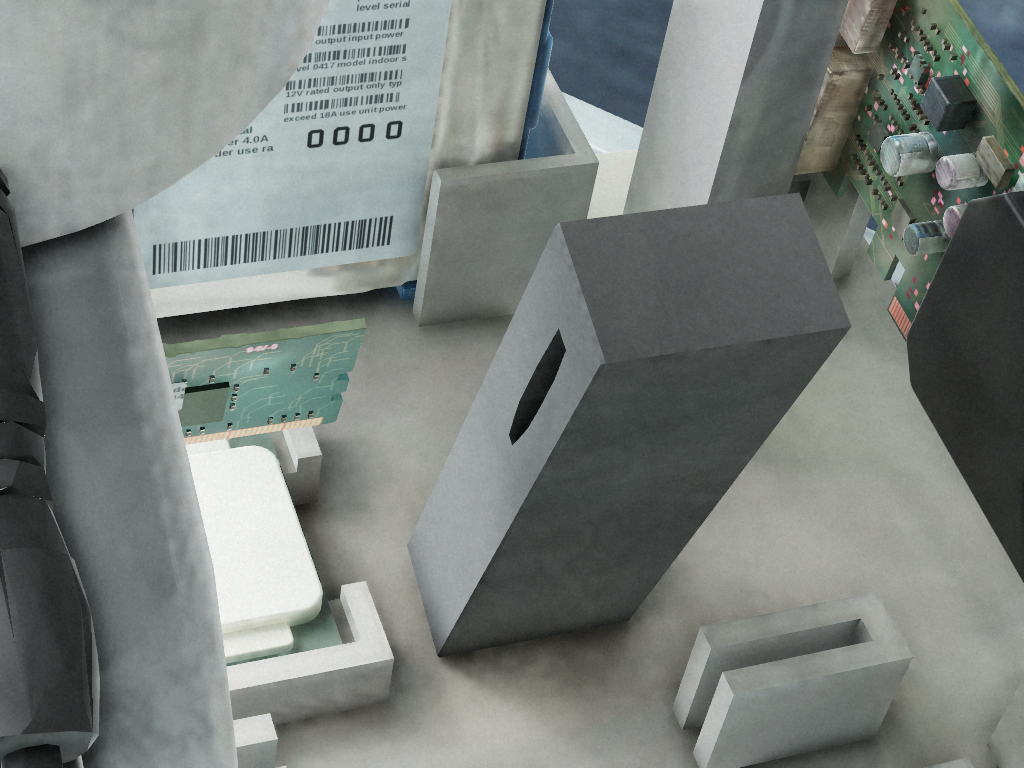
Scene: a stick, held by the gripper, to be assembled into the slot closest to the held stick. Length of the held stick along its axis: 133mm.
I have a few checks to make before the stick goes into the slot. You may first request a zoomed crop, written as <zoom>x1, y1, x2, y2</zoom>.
<zoom>180, 80, 670, 570</zoom>
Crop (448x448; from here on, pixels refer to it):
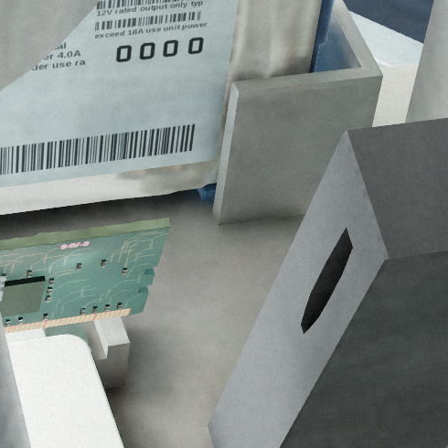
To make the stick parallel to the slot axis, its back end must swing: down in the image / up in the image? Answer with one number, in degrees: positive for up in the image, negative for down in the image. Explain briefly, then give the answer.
Leading end at [155, 267]
20 mm back along its center line: [34, 285]
If it were straight, that would be at [35, 285]
The difference has a component of 0.2 px up in the image
At about 6.26 px/mm, that's 0.2 / 6.26 = 0.0 mm
Its back end leans asin(0.0 / 20) = 0° that way
Answer: 0
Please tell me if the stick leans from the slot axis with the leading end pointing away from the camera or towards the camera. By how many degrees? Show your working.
Leading end at [155, 267]
20 mm back along its center line: [34, 285]
If it were straight, that would be at [35, 285]
The difference has a component of 0.3 px away from the camera
At about 1.19 px/mm, that's 0.3 / 1.19 = 0.3 mm
Its back end leans asin(0.3 / 20) = 1° that way, so its leading end points towards the camera
Answer: towards, 1°
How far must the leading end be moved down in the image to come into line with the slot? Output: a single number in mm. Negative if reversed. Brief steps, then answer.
Leading end at [155, 267], slot at [325, 285]
Gap along the axis ≈ 24.2 mm
Pushed straight in, it lands at [294, 247]
Its miss has a component of 42.4 px up in the image
Scale that way ≈ 6.09 px/mm
Offset = 42.4 / 6.09 = 7.0 mm
Answer: 7.0
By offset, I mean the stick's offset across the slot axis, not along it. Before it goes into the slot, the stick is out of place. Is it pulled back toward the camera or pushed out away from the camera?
Pushed out
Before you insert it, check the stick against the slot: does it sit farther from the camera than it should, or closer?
Farther
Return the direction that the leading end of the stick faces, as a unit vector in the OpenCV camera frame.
[0.94, -0.14, 0.31]
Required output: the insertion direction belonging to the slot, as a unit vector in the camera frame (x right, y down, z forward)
[0.94, -0.14, 0.32]
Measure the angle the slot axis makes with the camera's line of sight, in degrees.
71°
